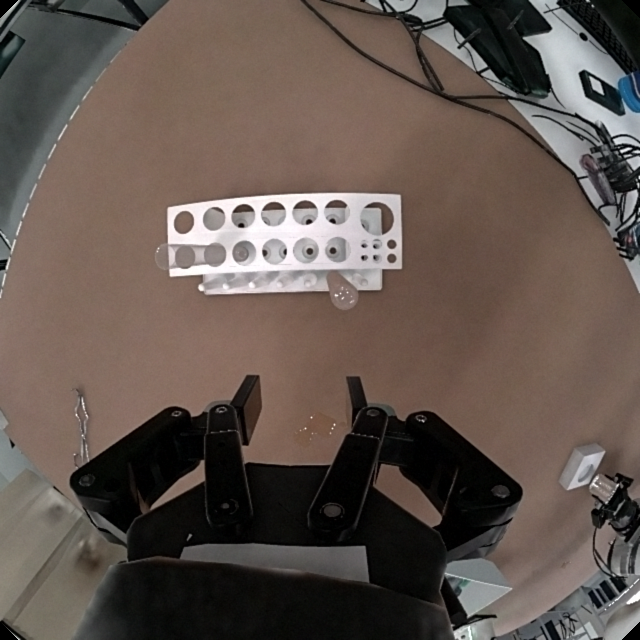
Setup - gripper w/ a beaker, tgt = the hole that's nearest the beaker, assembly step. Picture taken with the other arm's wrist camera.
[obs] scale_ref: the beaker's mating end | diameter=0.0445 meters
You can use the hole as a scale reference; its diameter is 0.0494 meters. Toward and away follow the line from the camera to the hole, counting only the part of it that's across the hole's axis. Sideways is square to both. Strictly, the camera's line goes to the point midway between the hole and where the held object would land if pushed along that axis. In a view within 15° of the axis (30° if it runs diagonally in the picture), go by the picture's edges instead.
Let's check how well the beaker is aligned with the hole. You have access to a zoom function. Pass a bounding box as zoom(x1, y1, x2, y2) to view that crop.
zoom(530, 400, 630, 500)
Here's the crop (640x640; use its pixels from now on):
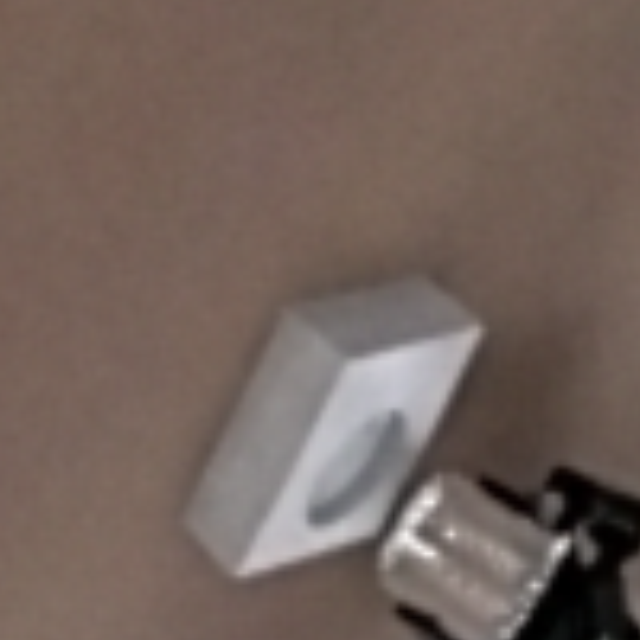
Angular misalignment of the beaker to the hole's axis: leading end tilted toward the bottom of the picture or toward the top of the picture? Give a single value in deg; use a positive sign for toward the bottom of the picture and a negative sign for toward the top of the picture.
+8.9
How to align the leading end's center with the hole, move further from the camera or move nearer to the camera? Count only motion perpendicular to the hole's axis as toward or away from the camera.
Nearer
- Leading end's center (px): [408, 523]
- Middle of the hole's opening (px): [356, 469]
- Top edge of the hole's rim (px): [403, 412]
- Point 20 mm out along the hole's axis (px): [389, 501]
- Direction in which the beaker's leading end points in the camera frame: [-0.27, -0.21, 0.94]
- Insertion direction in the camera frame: [0.01, -0.21, 0.98]
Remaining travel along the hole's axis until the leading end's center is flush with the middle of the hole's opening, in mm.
Can't tell exactly at this size: about 2 to 80 mm. A closer look would settle it.
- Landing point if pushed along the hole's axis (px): [373, 489]
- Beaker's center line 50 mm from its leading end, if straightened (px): [490, 605]
